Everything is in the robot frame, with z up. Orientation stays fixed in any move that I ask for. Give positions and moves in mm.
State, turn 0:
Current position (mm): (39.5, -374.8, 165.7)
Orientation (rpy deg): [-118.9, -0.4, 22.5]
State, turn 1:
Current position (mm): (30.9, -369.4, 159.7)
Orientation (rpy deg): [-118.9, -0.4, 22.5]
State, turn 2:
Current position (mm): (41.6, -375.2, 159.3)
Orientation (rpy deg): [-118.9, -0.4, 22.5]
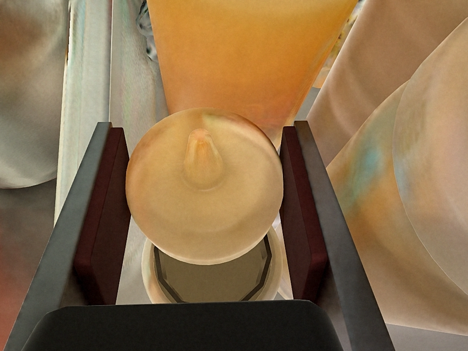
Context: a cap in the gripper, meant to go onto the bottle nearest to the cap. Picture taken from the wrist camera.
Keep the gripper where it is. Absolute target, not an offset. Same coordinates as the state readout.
(41.6, -375.2, 159.3)
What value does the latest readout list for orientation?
[-118.9, -0.4, 22.5]
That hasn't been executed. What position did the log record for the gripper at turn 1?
(30.9, -369.4, 159.7)
